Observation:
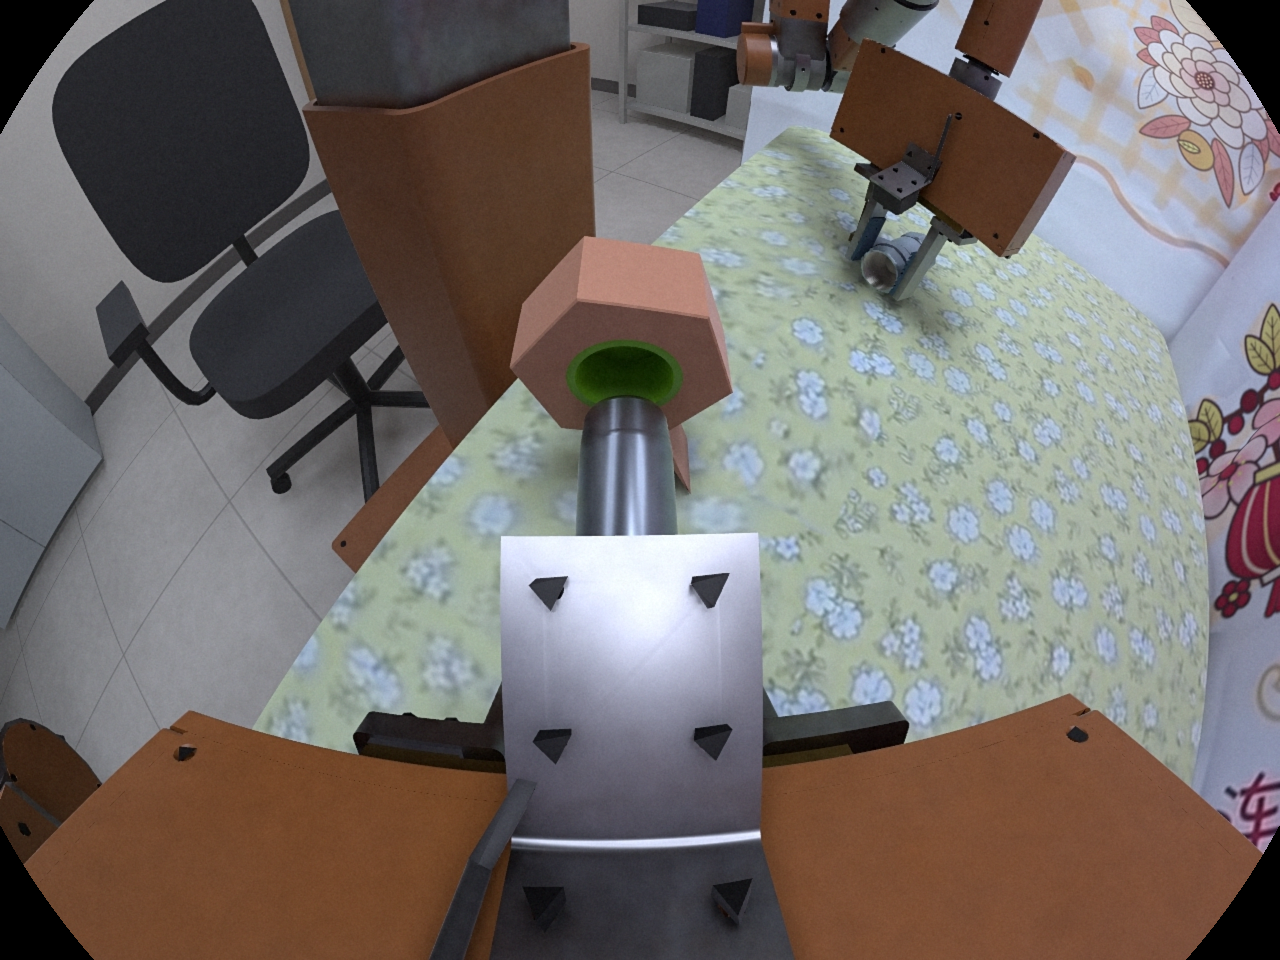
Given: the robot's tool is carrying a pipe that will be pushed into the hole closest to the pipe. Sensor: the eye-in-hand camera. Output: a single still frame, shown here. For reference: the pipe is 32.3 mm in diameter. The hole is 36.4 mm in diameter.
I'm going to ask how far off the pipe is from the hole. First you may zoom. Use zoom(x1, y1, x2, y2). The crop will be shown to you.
zoom(470, 270, 790, 590)
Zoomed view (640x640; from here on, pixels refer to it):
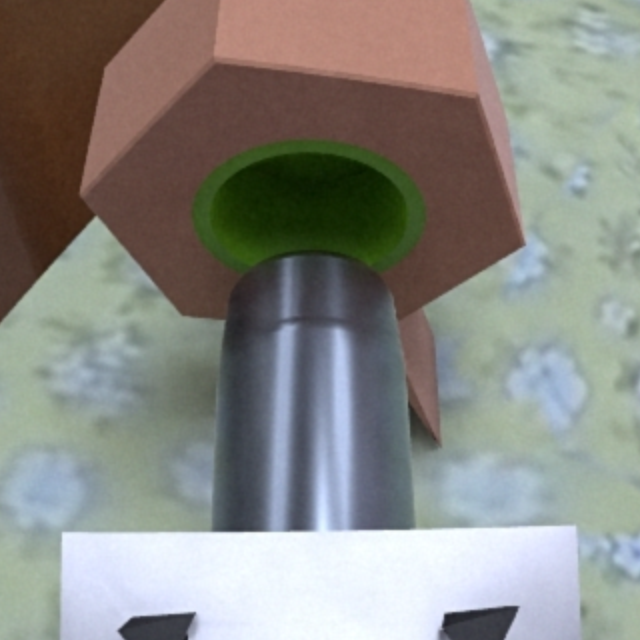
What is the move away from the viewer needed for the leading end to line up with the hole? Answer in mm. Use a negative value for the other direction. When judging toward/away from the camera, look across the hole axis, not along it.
-7
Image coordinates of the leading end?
(310,299)
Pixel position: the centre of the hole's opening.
(308,220)
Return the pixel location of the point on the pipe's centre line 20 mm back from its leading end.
(311,393)
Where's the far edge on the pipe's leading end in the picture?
(310,344)
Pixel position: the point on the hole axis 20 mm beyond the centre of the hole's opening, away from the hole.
(307,310)
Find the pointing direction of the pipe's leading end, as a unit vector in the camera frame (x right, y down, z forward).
[-0.02, -0.87, 0.50]
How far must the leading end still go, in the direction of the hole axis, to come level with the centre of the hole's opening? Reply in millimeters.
13 mm
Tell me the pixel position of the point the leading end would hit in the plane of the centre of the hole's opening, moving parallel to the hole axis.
(311,242)
